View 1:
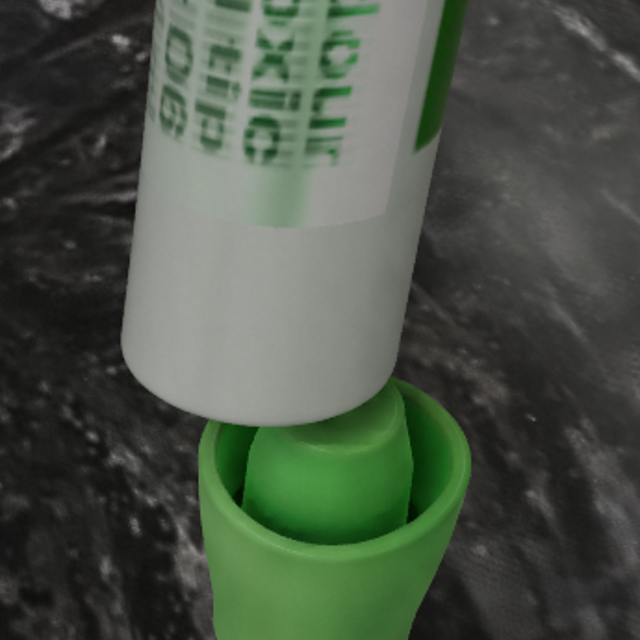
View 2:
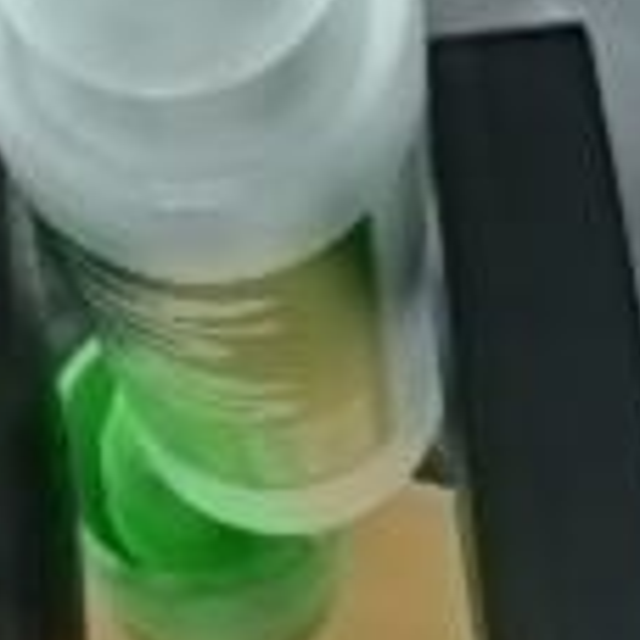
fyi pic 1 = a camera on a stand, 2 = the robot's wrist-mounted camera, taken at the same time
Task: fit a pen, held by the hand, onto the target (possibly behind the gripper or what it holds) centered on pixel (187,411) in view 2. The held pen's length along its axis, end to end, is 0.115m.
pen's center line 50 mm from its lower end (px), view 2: (243, 214)
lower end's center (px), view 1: (253, 352)
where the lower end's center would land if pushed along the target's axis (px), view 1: (252, 386)
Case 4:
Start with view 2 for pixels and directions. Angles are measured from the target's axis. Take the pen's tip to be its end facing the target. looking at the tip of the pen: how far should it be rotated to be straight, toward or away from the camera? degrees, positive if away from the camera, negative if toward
-12°
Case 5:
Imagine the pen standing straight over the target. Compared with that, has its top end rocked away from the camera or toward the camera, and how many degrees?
Toward the camera, 12 degrees.
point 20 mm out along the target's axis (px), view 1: (363, 178)
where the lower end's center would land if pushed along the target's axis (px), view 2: (287, 393)
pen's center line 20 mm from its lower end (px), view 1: (294, 82)
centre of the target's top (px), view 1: (336, 403)
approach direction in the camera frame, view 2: [0.12, 0.52, 0.84]
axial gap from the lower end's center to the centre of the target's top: 3 mm
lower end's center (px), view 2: (284, 372)
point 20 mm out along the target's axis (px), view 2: (158, 283)
